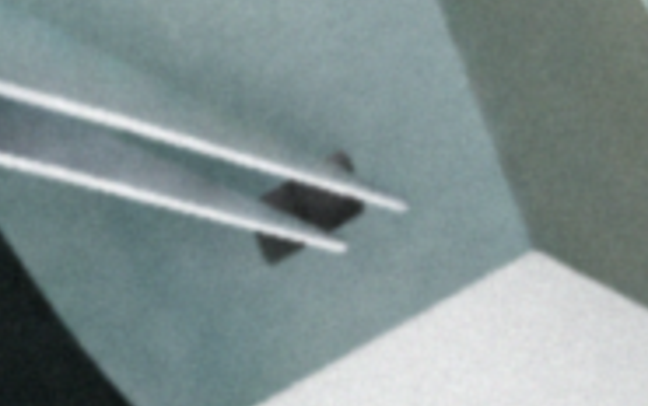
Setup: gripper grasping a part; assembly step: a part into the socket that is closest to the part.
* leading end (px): (373, 225)
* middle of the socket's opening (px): (306, 207)
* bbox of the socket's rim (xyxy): [246, 145, 368, 269]
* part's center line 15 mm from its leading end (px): (197, 159)
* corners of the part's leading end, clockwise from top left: (336, 243), (408, 195), (411, 207), (339, 254)
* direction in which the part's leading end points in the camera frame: [0.74, 0.35, 0.57]
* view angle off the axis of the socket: 37°
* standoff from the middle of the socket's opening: 3 mm
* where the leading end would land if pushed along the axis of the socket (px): (399, 238)
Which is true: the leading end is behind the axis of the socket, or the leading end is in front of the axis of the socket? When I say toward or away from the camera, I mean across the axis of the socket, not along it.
in front
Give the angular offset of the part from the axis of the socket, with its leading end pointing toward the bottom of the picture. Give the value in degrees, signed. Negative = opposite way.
-4
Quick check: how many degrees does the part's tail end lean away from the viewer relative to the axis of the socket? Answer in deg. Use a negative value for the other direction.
9
